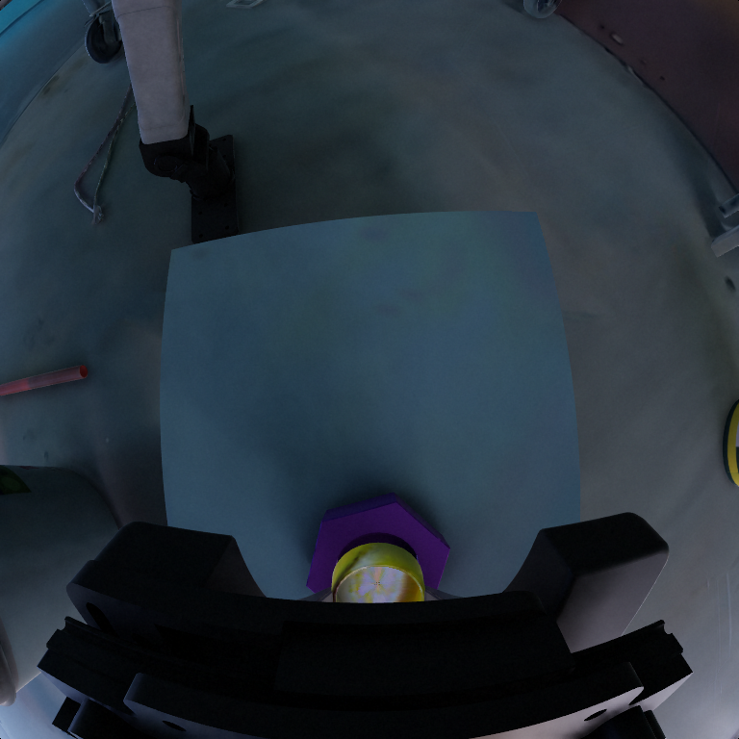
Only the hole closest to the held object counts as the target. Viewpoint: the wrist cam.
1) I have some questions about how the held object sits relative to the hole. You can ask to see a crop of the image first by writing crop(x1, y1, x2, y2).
crop(300, 500, 460, 660)
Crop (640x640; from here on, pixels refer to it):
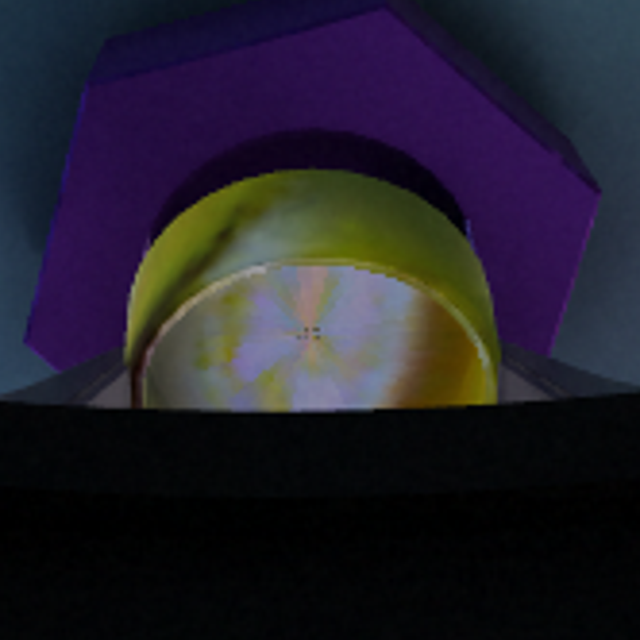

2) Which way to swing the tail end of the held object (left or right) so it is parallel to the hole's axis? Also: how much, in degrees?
0°

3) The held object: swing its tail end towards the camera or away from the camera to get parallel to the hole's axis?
towards

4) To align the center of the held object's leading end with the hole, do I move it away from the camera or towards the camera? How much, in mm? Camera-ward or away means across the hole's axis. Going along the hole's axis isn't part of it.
away, 3.2 mm

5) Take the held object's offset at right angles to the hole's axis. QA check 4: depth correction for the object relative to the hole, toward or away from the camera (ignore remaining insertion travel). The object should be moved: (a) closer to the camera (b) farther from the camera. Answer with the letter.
b

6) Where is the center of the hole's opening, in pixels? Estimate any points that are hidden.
[310, 280]

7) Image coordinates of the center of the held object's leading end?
[309, 322]

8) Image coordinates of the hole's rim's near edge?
[303, 128]

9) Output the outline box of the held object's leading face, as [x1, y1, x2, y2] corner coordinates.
[130, 166, 489, 460]

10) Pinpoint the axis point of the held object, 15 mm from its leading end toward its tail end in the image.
[313, 394]

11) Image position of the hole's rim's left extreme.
[142, 284]

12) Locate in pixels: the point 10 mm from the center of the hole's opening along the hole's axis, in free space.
[311, 314]

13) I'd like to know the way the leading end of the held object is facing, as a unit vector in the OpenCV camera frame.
[-0.01, 0.06, 1.00]

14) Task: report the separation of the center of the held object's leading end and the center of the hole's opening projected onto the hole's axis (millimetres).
18.5 mm

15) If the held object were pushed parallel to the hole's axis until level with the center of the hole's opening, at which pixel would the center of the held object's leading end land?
[307, 257]

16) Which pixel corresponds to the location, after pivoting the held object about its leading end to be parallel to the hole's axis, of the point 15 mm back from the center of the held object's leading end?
[312, 384]
